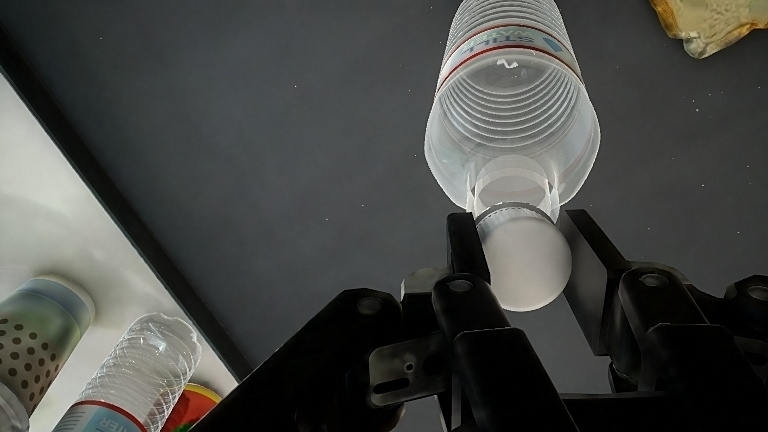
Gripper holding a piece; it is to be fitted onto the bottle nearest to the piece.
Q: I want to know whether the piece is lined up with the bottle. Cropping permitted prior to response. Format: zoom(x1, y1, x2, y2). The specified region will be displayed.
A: zoom(390, 100, 610, 320)
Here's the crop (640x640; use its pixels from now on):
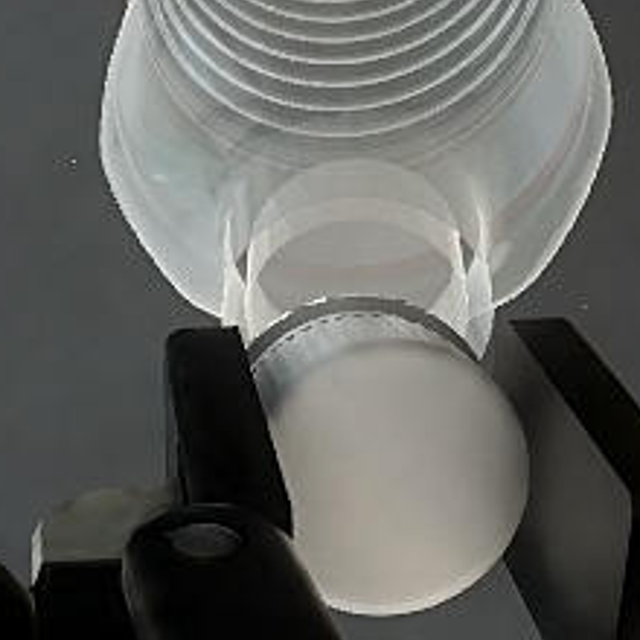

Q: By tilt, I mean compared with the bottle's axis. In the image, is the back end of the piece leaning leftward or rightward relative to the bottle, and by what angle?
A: Rightward, 10°

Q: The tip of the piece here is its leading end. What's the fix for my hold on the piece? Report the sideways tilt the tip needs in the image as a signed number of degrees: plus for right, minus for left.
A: 10°

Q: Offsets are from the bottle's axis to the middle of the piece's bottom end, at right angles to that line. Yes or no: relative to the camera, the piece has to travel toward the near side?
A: Yes

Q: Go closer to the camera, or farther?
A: Closer.

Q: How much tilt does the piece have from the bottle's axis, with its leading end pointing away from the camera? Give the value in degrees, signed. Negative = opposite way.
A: 18

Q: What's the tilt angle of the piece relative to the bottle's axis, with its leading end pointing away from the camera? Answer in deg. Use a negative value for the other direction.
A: 18

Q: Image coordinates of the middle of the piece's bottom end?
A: [352, 432]

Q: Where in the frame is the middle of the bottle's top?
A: [356, 316]

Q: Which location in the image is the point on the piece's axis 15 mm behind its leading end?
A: [384, 478]

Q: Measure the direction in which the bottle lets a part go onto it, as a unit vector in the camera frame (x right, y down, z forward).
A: [0.15, -0.52, 0.84]

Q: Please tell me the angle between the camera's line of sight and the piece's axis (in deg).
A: 19°

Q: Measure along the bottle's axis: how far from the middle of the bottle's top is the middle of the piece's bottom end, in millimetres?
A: 13.7 mm

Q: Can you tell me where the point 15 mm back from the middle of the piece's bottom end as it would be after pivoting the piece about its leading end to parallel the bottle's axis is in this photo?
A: [355, 527]

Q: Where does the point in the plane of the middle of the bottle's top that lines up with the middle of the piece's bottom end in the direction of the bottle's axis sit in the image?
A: [350, 357]

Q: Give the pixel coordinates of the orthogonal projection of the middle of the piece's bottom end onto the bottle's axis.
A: [358, 389]
